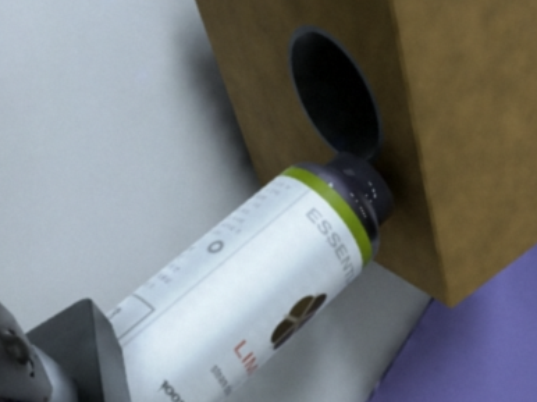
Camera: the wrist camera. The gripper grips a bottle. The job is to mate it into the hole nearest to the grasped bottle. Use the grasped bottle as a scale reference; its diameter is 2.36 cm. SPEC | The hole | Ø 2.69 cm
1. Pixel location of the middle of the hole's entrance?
[333, 98]

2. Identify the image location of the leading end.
[363, 185]

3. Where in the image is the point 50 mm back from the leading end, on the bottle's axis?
[161, 362]

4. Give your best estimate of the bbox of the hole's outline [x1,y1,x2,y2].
[291, 31, 378, 160]

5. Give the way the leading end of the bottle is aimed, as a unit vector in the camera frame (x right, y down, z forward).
[0.68, -0.62, 0.40]

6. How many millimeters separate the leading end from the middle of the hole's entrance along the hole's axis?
3.9 mm

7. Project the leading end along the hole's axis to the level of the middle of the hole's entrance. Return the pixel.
[378, 176]

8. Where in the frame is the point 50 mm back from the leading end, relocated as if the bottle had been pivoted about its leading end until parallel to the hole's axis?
[134, 328]

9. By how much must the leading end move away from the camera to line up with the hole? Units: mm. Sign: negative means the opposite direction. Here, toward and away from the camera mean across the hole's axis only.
0.5

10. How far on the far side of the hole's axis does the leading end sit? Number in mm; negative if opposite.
-0.5

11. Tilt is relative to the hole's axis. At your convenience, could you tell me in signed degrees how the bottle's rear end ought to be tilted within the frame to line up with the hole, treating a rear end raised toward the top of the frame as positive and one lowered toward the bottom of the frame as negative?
+8°

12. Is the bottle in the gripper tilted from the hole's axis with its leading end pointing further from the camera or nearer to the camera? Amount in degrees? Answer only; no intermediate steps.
further, 2°

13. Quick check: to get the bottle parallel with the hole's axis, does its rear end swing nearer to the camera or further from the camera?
further

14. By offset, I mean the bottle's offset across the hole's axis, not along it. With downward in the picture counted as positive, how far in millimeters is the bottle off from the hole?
+17.4 mm

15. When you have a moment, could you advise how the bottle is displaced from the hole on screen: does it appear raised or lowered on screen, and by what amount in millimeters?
Lowered, 17.4 mm

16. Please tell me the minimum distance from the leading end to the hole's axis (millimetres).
17.4 mm
